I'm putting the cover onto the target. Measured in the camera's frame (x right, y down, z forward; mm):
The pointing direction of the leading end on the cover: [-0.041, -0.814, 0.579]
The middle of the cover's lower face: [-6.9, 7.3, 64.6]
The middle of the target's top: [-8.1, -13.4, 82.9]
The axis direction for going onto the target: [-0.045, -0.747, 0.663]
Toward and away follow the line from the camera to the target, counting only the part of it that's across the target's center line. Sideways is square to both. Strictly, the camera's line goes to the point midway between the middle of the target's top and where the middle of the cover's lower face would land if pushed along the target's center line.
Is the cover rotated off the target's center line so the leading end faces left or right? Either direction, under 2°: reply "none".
none
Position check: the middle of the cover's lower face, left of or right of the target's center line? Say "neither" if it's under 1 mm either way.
neither
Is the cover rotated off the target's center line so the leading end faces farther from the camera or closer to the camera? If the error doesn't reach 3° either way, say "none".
Closer
